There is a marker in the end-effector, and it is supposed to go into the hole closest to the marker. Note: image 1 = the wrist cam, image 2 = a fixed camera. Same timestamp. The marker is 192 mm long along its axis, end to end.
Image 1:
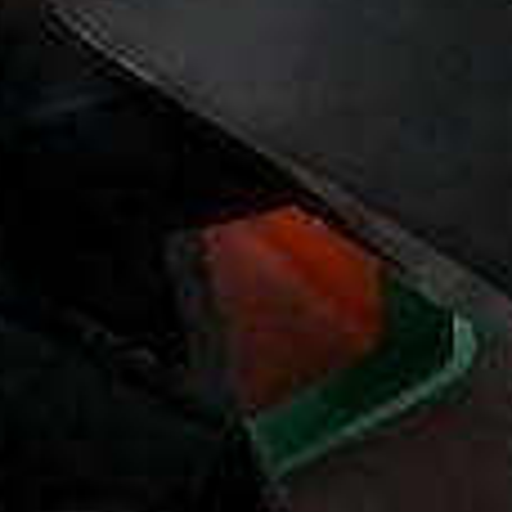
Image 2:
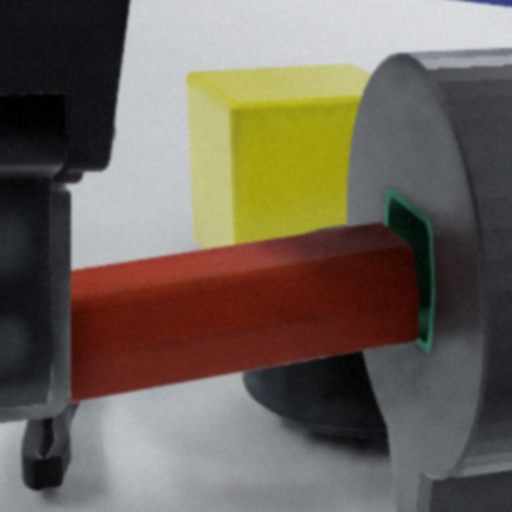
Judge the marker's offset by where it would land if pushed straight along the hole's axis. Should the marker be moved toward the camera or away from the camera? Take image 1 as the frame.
toward the camera
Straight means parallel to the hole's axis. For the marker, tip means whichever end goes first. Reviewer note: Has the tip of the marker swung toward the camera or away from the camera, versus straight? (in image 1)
The tip has swung 4° toward the camera.
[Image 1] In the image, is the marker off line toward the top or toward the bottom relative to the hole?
Toward the bottom
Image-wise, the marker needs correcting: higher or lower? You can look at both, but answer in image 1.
Higher
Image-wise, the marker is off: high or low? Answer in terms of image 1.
Low
